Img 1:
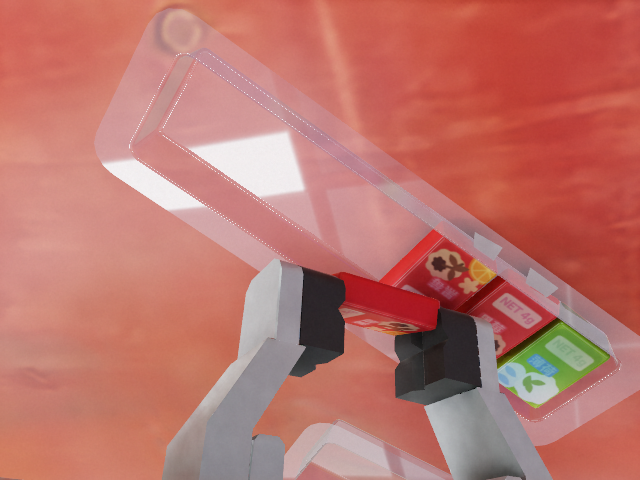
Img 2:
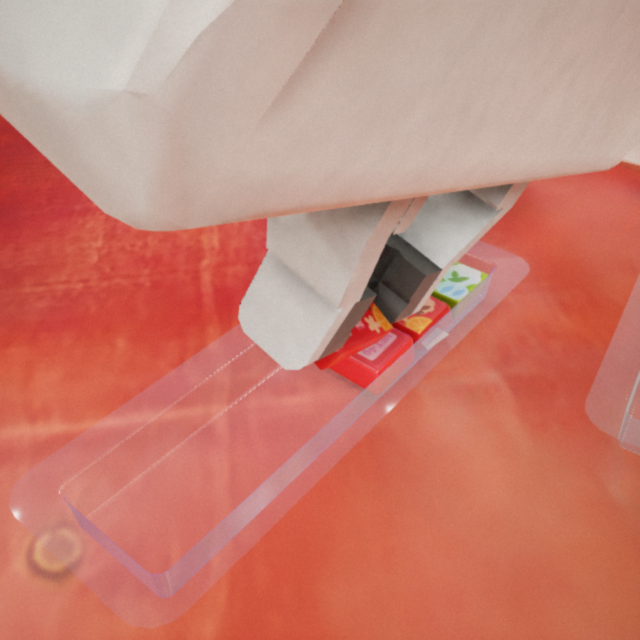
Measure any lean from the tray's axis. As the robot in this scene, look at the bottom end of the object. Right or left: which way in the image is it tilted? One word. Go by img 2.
left
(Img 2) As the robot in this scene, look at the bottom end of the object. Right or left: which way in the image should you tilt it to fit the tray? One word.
right
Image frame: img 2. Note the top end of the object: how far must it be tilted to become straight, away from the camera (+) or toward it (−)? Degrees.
3°
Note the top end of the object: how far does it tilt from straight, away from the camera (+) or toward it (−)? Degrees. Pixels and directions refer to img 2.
-3°
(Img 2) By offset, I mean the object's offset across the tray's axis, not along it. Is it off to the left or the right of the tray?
right
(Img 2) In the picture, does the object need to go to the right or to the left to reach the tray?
It needs to go to the left.
